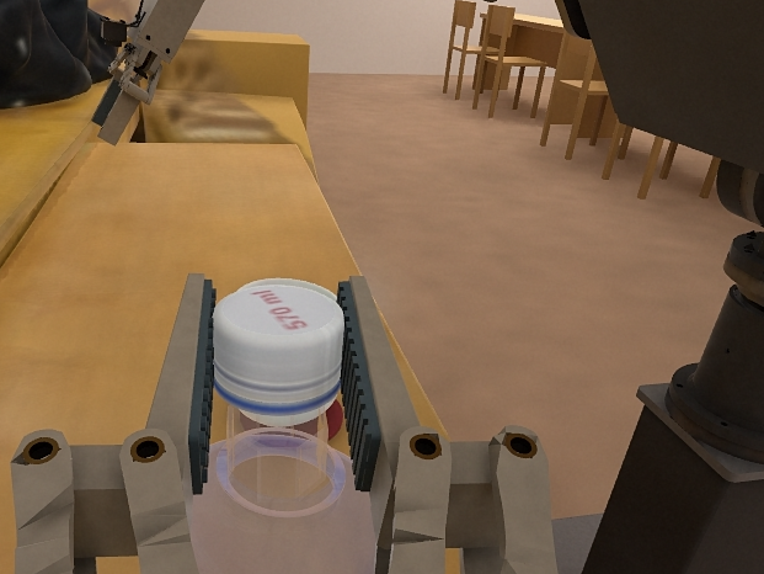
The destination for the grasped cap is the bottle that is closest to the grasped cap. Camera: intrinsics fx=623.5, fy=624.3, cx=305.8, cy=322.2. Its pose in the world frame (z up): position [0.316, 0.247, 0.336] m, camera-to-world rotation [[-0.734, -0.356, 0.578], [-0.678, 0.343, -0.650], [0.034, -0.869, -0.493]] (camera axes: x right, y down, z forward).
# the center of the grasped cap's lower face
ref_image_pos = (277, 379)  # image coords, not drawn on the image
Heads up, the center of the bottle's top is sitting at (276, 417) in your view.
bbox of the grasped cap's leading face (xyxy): [212, 348, 340, 417]
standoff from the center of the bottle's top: 9 mm
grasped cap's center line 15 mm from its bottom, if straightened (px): (277, 330)
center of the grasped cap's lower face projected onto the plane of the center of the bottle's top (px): (276, 406)
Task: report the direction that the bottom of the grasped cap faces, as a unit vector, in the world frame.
[-0.02, 0.04, -1.00]
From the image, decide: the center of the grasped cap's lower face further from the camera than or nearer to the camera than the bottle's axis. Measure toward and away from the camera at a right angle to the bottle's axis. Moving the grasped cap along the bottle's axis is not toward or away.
further
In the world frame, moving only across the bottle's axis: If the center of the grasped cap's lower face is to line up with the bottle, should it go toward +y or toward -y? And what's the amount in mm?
4 mm +y
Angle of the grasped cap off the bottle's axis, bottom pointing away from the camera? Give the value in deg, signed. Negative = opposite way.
-3
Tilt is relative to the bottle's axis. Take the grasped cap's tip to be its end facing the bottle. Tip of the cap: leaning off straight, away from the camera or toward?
Toward
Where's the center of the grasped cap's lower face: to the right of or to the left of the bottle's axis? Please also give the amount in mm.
0 mm
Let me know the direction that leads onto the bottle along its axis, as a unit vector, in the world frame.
[0.00, 0.00, -1.00]
